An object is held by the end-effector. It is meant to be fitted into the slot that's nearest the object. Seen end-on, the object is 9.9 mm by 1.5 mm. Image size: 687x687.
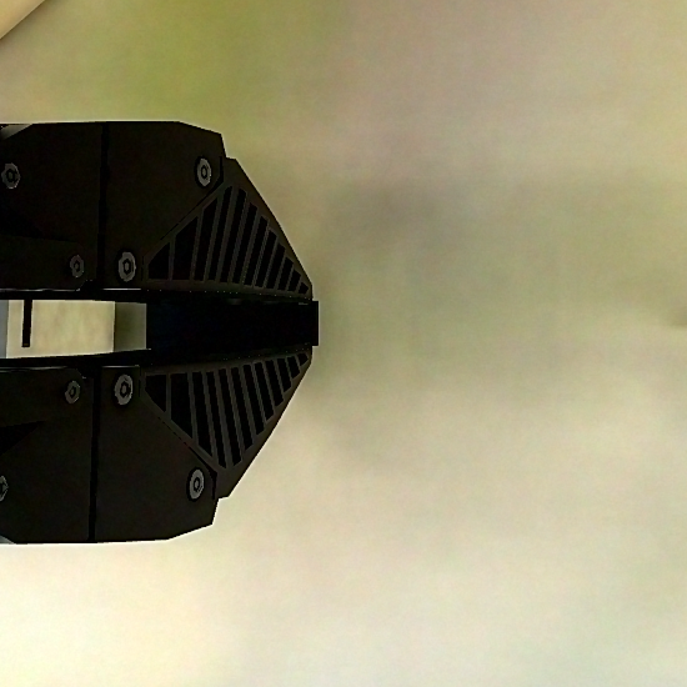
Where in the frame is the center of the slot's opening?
[27, 318]
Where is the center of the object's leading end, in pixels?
[147, 326]
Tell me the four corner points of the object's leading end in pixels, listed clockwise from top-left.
[146, 303], [149, 303], [149, 348], [145, 348]
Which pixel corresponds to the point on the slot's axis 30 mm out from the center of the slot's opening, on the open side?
[168, 317]
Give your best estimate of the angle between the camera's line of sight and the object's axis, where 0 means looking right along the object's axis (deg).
61°
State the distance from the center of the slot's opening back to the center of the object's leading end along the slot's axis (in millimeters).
24 mm
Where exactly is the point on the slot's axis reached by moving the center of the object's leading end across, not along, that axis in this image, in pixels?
[139, 317]
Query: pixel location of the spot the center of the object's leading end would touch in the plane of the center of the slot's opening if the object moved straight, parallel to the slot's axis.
[37, 326]
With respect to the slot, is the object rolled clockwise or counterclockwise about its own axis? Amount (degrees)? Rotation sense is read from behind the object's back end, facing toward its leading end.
Counterclockwise, 1°
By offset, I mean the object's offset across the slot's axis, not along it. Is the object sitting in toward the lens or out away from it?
out
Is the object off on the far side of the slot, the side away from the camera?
Yes
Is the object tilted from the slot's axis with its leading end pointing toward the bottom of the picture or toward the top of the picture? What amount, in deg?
Down, 1°
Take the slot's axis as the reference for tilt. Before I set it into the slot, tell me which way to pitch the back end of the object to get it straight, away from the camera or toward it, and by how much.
Away from the camera by 3°
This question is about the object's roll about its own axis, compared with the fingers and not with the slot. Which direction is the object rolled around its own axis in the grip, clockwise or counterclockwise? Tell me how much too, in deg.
Counterclockwise, 2°
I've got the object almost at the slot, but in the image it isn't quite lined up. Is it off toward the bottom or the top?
bottom
